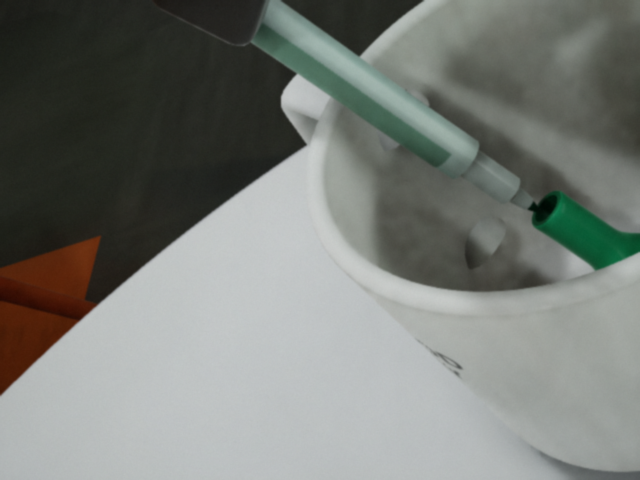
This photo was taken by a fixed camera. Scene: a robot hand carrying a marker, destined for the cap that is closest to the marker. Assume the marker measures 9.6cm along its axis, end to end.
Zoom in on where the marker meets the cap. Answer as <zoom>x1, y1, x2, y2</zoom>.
<zoom>410, 110, 600, 300</zoom>
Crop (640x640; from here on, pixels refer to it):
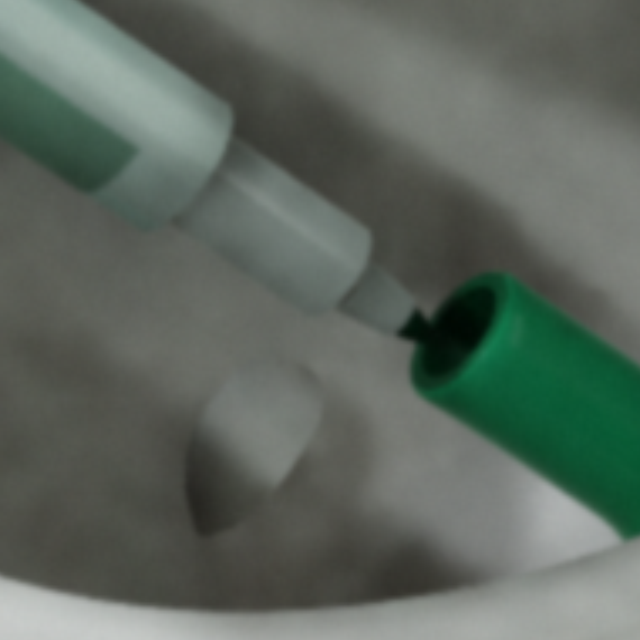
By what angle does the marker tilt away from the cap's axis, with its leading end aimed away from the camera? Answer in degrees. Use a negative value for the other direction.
0
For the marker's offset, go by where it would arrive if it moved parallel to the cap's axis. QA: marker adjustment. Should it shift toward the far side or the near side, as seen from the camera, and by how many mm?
Far side, 4.2 mm
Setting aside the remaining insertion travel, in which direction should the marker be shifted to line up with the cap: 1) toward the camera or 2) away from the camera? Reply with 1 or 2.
2
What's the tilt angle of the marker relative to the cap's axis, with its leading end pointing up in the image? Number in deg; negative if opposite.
0
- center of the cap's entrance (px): [458, 331]
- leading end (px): [431, 339]
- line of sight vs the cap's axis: 64 degrees
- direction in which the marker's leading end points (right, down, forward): [0.82, 0.51, 0.27]
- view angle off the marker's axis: 64 degrees
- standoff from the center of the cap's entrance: 3.3 mm
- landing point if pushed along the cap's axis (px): [468, 364]
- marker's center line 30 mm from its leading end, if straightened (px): [78, 97]
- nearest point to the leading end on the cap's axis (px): [422, 306]
